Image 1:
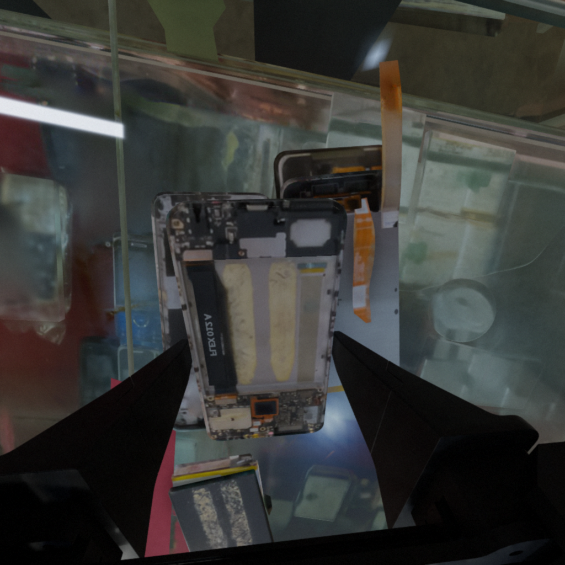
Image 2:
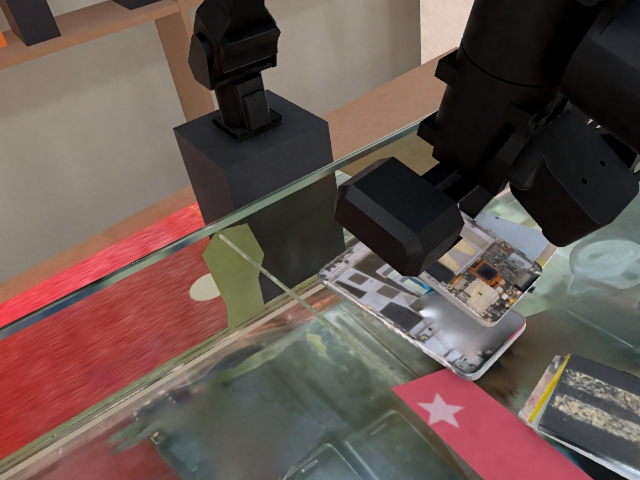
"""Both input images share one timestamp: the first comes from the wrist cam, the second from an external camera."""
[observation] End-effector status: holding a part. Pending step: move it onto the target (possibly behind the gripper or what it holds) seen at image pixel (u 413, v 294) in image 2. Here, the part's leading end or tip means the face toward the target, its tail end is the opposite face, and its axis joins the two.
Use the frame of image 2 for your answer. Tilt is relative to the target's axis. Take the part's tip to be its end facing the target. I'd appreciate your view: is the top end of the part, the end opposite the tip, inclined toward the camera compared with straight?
Yes

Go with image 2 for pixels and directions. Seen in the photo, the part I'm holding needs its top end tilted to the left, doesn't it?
Yes

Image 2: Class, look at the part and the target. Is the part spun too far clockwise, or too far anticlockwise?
anticlockwise

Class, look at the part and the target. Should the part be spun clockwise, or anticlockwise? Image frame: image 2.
clockwise

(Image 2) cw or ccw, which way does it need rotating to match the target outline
cw

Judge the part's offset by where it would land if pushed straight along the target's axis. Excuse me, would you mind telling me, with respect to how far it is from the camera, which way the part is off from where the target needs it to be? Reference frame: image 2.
Too far from the camera

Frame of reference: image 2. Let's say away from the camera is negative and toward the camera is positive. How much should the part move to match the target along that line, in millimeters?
+22.0 mm

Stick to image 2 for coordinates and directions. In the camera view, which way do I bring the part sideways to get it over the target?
To the left

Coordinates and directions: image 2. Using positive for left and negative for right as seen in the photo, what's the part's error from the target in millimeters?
-16.3 mm
